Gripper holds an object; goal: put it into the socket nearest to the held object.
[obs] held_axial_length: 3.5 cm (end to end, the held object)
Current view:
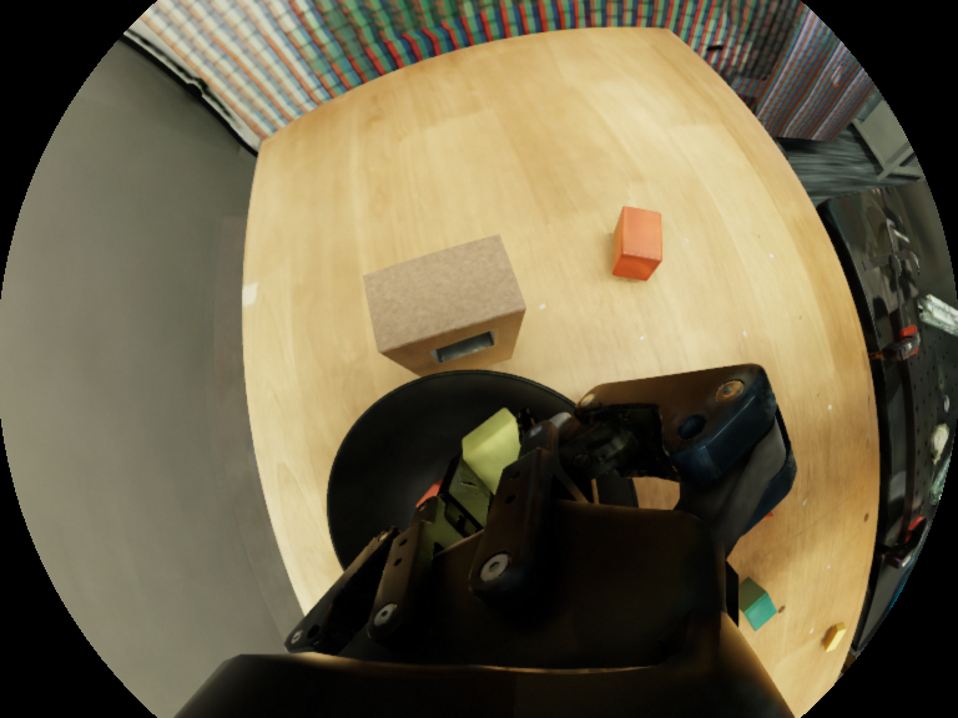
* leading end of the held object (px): (484, 430)
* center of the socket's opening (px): (464, 348)
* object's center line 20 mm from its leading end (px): (511, 460)
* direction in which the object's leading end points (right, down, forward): [-0.64, -0.77, -0.08]
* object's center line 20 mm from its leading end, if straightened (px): (497, 471)
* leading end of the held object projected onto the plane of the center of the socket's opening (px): (460, 349)
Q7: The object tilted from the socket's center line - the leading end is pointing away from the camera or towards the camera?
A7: towards
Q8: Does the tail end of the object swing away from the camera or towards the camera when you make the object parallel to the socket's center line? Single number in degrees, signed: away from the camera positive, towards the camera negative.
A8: -14
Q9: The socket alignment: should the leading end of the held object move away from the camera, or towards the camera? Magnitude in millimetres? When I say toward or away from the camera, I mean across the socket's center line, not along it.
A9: Unclear from this view: probably between 6 mm towards and 6 mm away. I'd look again from closer, or from another side.
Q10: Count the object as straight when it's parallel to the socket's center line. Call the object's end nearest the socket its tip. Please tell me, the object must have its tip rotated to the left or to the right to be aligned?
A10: To the right.
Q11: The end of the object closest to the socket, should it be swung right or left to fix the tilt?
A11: It should be swung right.
